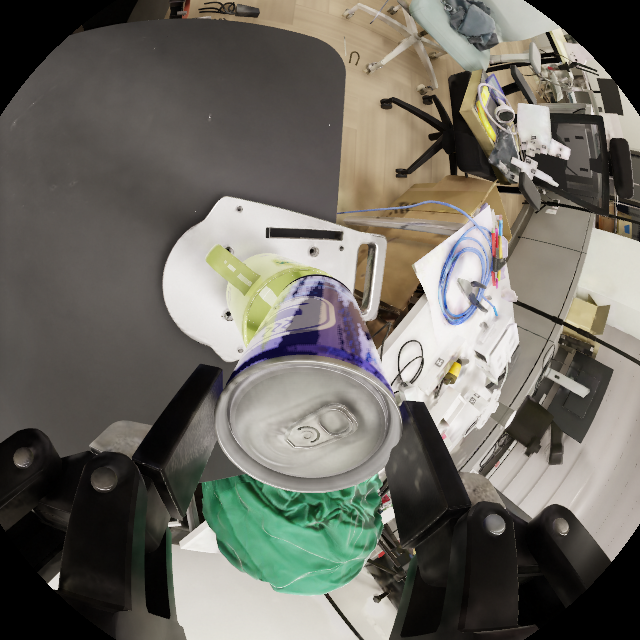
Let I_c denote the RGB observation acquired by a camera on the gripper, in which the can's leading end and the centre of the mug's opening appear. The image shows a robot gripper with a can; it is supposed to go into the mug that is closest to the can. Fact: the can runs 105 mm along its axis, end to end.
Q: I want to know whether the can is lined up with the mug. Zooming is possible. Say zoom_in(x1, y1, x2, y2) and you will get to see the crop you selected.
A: zoom_in(180, 90, 530, 440)
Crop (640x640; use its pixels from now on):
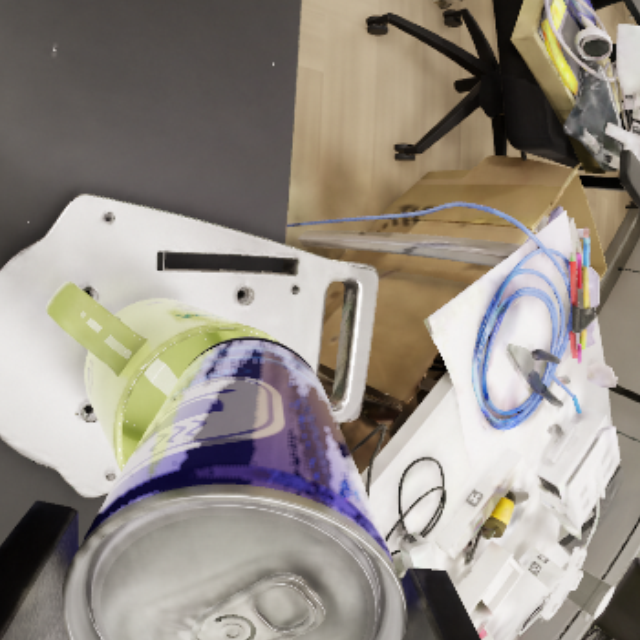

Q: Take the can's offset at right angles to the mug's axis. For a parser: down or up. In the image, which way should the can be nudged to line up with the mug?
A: down

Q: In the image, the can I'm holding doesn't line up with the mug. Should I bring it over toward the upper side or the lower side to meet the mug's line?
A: lower

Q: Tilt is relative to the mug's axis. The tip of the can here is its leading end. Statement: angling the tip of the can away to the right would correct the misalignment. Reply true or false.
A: false

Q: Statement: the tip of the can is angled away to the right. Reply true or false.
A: true
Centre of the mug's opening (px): (219, 429)
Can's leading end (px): (249, 411)
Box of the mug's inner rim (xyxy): [121, 331, 304, 515]
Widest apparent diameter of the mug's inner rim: 197 px
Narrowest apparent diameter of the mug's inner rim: 169 px
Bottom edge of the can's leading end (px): (249, 479)
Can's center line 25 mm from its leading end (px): (247, 439)
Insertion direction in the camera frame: [-0.45, -0.34, 0.83]
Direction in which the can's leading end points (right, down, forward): [0.01, -0.34, 0.94]
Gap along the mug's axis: 27.5 mm
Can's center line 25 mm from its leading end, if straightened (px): (286, 439)
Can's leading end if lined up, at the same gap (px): (249, 457)
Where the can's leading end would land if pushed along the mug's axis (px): (218, 388)
